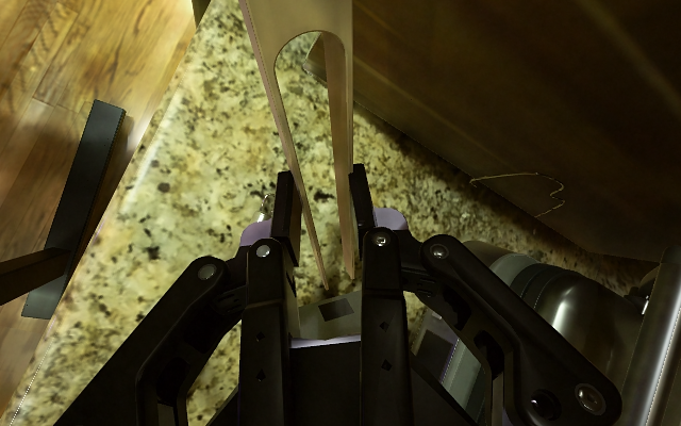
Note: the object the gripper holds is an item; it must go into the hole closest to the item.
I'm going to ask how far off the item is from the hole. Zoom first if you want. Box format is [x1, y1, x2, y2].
[240, 150, 460, 370]
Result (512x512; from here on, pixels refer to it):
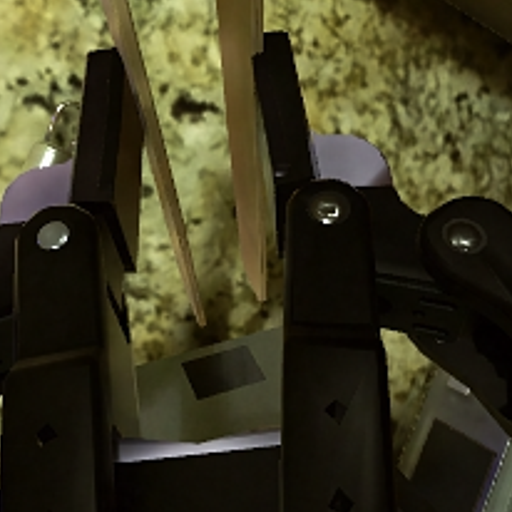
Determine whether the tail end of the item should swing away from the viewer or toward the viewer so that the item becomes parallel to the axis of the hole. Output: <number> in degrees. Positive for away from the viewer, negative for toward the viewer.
33
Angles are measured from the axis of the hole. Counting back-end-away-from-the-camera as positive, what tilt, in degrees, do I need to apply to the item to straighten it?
33 degrees
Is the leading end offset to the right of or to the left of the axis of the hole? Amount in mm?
right, 2.0 mm
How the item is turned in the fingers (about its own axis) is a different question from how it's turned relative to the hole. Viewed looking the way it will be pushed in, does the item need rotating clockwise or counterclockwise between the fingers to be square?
clockwise
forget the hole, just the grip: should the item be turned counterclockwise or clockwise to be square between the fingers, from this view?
clockwise
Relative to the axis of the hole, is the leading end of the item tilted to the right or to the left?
right
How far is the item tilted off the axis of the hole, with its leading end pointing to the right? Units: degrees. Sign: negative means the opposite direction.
2
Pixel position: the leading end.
(225, 294)
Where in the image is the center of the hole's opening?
(223, 371)
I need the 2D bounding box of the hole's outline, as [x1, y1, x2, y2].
[180, 344, 266, 400]
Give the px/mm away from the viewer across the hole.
1.9
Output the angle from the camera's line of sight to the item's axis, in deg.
20°
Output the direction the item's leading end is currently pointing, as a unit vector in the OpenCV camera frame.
[0.04, 0.52, 0.85]
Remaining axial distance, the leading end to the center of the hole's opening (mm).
35.6 mm
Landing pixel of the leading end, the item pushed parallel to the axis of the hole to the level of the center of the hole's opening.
(228, 372)
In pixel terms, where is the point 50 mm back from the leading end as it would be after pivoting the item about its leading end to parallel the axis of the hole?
(219, 166)
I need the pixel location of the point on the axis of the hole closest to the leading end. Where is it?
(219, 293)
